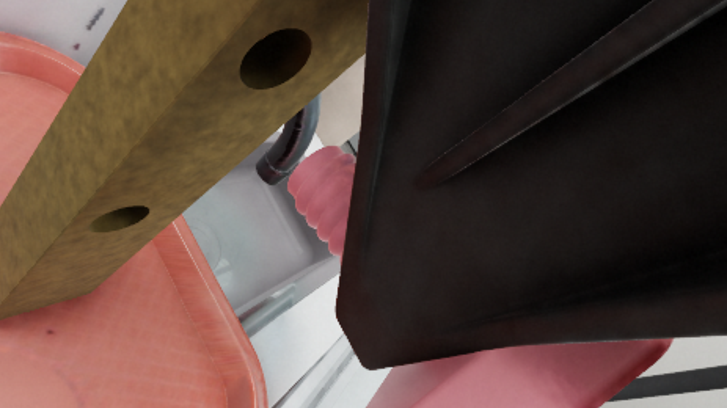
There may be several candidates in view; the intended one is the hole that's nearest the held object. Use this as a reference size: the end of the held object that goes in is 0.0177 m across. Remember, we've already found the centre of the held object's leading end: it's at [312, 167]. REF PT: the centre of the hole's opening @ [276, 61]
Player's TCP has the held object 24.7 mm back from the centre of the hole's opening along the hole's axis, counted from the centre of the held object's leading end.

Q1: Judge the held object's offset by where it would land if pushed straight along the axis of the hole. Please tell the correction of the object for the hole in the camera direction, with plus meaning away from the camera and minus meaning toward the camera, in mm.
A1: -5.0 mm
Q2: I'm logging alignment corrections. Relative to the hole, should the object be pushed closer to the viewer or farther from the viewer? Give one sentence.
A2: It should be pushed closer to the viewer.
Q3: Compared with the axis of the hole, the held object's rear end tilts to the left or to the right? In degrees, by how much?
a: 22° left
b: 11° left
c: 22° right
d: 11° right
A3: d
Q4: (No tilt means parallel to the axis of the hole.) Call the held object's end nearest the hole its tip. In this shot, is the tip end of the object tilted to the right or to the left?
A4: It's tilted to the left.
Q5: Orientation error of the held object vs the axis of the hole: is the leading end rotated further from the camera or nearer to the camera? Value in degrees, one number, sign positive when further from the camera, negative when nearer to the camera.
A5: +6
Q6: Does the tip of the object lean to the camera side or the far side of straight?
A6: It leans to the far side, by 6°.
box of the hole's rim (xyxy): [239, 28, 311, 89]
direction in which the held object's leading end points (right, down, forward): [-0.60, -0.73, 0.33]
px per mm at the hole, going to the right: 4.3
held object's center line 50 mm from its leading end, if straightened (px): [431, 380]
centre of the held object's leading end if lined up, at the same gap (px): [328, 150]
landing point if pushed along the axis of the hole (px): [265, 83]
